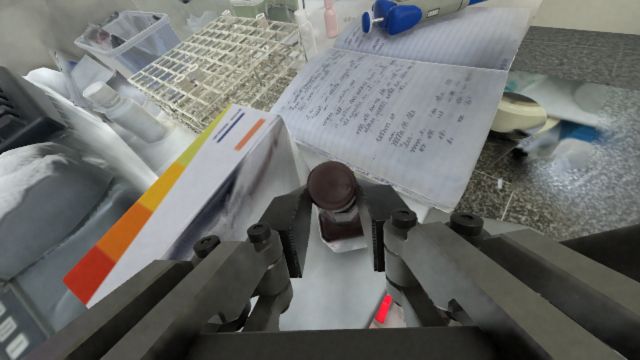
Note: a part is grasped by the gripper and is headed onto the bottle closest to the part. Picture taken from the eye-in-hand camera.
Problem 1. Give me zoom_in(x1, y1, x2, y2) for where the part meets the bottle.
zoom_in(290, 130, 390, 230)
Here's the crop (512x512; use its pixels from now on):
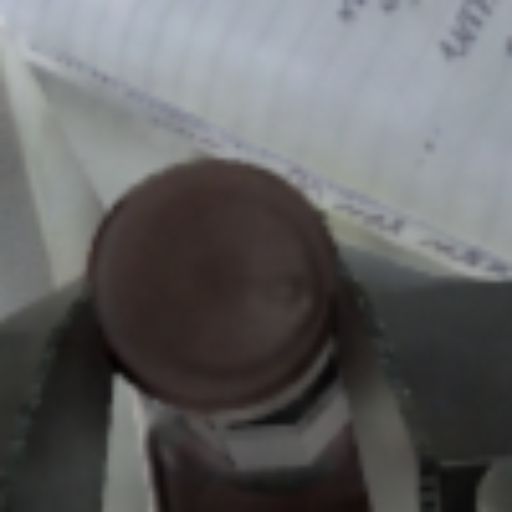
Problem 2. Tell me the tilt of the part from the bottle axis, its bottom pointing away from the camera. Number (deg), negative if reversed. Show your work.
If it were straight, the part would be seen about 27° from end-on
It's seen about 12° from end-on
Its rear end leans 27 - 12 = 15° towards the camera, so its bottom points away from the camera
=> 15
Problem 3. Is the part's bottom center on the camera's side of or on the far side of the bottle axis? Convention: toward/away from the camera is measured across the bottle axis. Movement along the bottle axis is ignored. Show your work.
Bottom at (222, 307), bottle at (259, 353)
Gap along the axis ≈ 3.9 mm
Pushed straight on, it lands at (226, 320)
Its miss has a component of 40.0 px away from the camera
Scale that way ≈ 7.56 px/mm
Offset = 40.0 / 7.56 = 5.3 mm
=> far side
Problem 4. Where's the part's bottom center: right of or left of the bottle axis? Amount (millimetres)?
2.8 mm left
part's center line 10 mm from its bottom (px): (216, 288)
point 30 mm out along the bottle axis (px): (226, 226)
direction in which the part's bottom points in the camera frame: [0.13, 0.25, 0.96]
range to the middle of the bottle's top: 11.8 cm
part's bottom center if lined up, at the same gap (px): (256, 340)
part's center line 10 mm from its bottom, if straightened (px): (209, 268)
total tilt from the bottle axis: 15 deg
